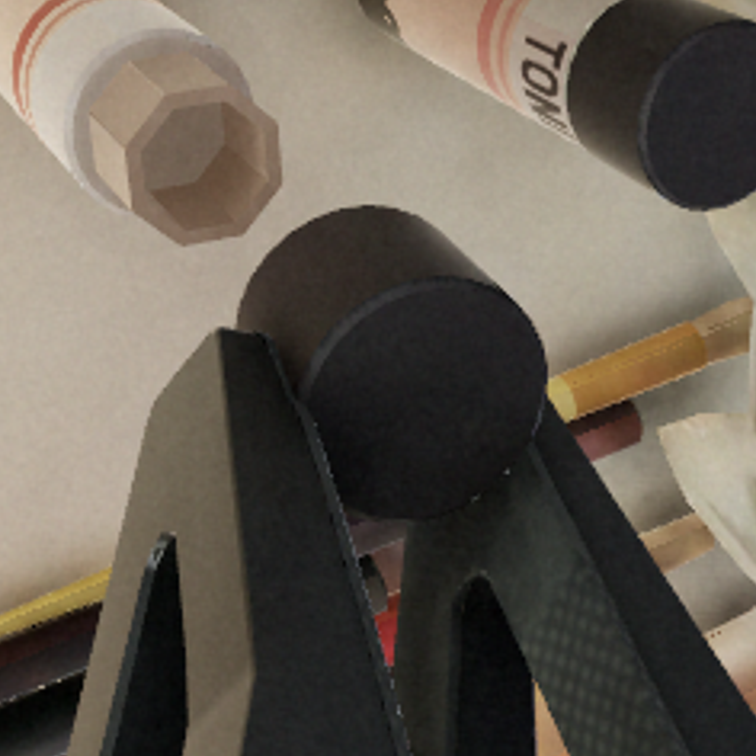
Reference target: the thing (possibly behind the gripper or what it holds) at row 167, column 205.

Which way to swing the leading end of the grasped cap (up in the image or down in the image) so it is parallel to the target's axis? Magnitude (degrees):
Down, 1.6°

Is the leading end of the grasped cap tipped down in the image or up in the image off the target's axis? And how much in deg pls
Up, 1.6°

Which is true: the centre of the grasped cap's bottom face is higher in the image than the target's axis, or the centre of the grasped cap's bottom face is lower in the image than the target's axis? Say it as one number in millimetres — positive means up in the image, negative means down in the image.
-5

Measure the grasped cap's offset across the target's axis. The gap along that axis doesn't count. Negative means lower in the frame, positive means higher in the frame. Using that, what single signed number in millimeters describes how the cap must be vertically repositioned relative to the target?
+5 mm

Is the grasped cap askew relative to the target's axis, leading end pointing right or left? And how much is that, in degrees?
Right, 3.1°

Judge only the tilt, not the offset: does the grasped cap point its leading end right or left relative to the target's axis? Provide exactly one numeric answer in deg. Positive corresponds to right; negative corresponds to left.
3.1

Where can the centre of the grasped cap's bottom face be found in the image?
(352, 320)

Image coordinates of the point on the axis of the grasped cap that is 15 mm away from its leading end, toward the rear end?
(421, 401)

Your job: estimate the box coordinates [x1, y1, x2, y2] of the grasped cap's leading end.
[231, 201, 467, 432]

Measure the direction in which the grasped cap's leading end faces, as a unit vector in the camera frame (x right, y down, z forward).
[-0.38, -0.43, 0.82]

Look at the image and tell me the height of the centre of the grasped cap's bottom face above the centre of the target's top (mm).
28 mm

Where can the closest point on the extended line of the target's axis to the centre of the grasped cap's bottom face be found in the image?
(318, 270)

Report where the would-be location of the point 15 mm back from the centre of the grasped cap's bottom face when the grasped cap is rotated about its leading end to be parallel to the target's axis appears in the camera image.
(432, 394)

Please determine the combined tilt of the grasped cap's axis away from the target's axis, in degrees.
3.5°
